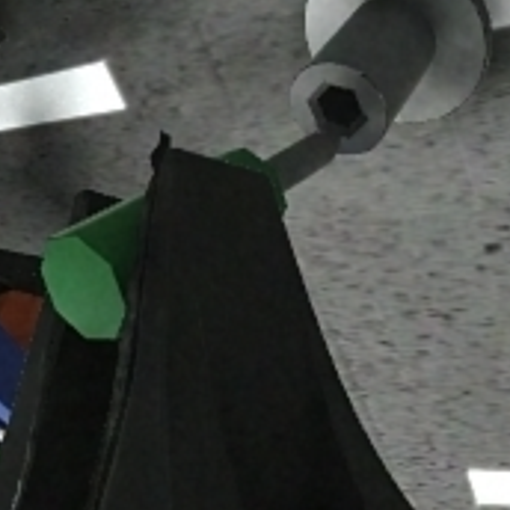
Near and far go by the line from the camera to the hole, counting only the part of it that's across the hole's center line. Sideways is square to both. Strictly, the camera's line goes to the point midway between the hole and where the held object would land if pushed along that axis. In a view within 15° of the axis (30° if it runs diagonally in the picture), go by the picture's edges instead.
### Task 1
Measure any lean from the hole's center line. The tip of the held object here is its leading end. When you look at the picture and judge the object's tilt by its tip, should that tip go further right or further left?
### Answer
The tip should go further left.

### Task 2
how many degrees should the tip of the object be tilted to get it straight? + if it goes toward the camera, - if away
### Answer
+7°

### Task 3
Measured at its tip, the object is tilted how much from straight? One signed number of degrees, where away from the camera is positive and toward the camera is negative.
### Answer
+7°

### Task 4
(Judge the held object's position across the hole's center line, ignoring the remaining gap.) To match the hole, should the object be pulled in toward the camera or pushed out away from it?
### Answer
Pulled in

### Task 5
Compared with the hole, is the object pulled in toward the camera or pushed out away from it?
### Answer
Pushed out

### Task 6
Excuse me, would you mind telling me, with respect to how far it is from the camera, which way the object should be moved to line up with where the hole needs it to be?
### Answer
Nearer the camera

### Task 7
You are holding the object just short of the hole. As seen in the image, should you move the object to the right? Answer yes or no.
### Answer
No

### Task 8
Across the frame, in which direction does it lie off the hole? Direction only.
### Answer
right
